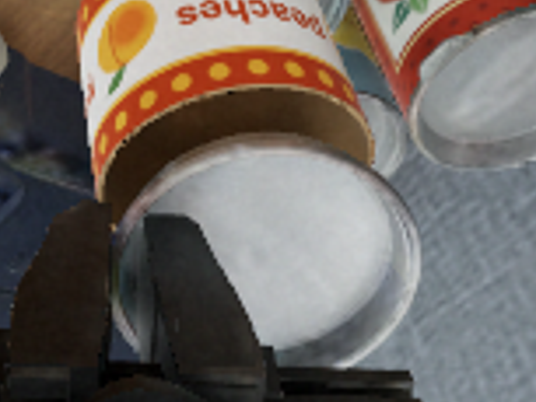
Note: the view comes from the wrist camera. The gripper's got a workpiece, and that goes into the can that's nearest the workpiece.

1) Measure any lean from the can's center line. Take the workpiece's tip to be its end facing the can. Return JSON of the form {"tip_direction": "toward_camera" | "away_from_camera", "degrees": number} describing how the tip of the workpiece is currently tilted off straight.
{"tip_direction": "away_from_camera", "degrees": 16.2}
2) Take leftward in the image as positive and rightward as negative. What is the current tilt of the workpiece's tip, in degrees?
-2.0°
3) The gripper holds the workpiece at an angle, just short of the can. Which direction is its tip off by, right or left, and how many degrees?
Right, 2.0 degrees
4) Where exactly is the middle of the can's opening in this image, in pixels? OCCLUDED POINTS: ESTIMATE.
[237, 177]
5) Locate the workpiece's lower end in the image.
[258, 245]
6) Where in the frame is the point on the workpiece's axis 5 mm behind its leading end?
[261, 262]
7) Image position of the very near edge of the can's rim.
[214, 91]
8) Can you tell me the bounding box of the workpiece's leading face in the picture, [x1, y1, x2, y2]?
[119, 130, 394, 349]
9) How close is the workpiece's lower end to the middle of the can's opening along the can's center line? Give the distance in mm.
18 mm
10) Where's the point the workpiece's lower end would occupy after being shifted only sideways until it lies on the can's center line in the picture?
[255, 245]
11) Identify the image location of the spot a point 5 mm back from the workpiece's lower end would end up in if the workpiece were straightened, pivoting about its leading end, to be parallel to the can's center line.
[263, 266]
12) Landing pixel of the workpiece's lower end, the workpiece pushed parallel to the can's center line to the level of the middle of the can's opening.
[240, 178]
